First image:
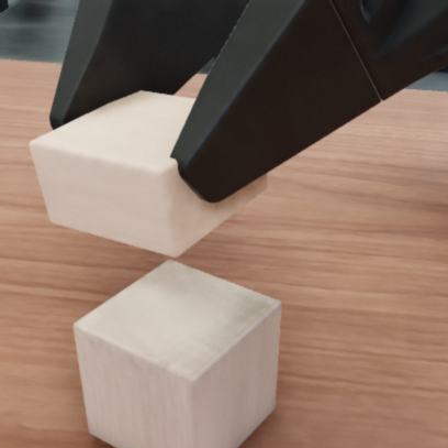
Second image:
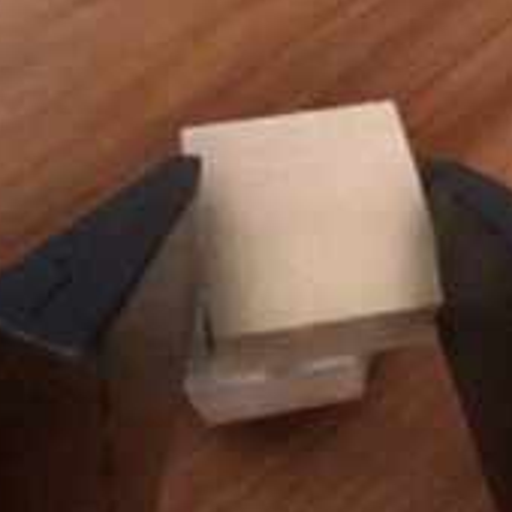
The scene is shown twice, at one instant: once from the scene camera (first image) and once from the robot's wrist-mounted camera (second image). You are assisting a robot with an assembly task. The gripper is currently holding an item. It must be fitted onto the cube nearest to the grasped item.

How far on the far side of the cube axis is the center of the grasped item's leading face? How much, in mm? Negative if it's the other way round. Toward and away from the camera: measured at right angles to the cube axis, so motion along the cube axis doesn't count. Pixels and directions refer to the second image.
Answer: -3
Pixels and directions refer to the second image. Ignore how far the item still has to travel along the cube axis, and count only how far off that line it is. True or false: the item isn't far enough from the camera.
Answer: True
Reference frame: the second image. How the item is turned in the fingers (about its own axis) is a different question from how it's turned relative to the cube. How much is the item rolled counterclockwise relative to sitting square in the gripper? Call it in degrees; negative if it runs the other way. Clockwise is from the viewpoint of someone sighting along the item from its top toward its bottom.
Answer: 10.4
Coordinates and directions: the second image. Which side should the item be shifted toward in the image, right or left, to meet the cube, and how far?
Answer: Left, 6 mm
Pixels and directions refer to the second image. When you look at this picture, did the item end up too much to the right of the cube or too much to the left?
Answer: right
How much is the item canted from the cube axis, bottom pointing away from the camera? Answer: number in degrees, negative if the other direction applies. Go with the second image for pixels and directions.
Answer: -3.3
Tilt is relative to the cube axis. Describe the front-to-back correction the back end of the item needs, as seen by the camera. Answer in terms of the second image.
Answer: Leaning toward the camera
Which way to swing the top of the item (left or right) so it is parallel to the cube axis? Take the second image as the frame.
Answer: left
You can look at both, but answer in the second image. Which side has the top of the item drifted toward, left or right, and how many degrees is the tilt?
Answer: Right, 5.0°
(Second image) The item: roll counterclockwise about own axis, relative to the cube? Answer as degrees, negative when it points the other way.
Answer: 1.1
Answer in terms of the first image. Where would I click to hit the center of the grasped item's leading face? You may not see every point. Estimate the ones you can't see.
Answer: (161, 205)
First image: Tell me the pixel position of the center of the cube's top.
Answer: (180, 311)
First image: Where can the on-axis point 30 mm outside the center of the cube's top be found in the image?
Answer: (173, 165)
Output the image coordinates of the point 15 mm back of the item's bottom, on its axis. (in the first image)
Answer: (147, 126)
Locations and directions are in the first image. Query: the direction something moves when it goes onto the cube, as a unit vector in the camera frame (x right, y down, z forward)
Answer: [-0.04, 0.81, 0.59]
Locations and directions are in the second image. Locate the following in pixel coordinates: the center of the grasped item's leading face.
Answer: (301, 258)
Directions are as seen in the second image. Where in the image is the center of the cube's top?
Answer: (262, 285)
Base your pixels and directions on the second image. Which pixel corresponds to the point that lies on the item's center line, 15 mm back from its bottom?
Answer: (310, 210)
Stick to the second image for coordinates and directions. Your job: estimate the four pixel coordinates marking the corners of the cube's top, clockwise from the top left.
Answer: (163, 215), (332, 187), (371, 363), (183, 395)
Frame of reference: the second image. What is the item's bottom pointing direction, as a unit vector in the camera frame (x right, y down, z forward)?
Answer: [-0.02, 0.55, 0.83]
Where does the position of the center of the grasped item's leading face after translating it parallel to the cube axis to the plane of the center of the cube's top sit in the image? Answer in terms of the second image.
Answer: (302, 299)
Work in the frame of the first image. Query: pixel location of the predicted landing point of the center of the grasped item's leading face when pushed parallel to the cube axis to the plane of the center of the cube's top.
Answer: (167, 293)
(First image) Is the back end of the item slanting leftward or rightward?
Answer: It slants leftward.
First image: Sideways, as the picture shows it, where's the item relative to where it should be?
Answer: Too far left
